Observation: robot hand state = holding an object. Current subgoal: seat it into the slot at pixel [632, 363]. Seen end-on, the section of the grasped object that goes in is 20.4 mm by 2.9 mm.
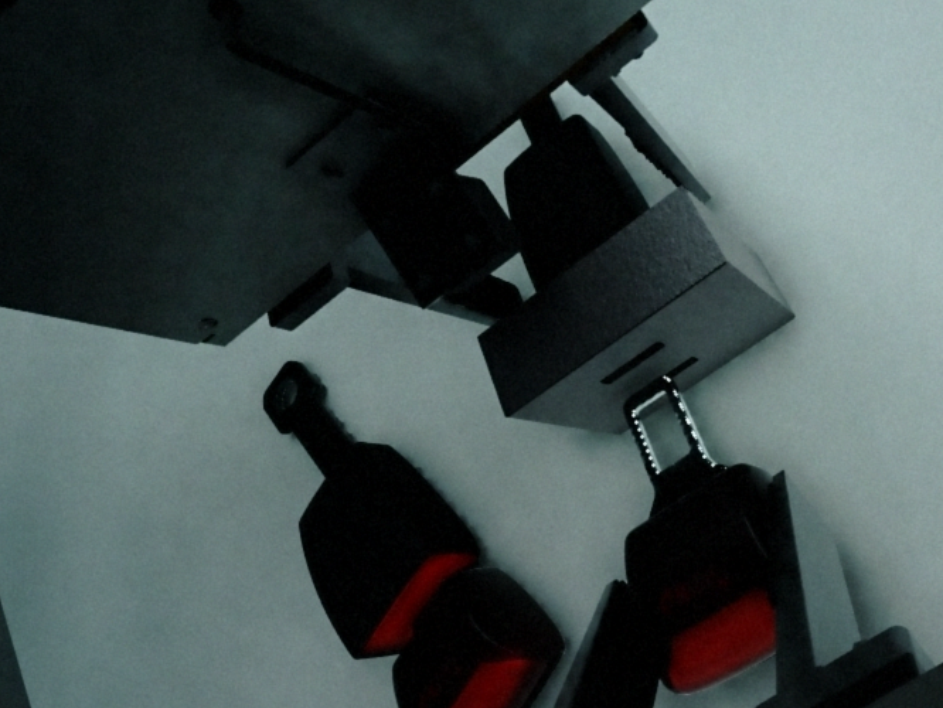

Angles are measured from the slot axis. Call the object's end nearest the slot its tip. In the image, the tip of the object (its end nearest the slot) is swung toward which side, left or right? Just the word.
right

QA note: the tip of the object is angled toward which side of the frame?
Right

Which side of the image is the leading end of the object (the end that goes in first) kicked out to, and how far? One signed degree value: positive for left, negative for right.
-2°

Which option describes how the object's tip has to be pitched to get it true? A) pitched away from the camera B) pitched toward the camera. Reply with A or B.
B

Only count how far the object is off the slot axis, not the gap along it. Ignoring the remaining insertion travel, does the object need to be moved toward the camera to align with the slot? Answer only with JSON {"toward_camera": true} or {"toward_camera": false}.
{"toward_camera": true}

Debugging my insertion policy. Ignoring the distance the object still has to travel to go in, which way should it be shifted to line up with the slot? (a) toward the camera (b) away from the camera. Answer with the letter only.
a
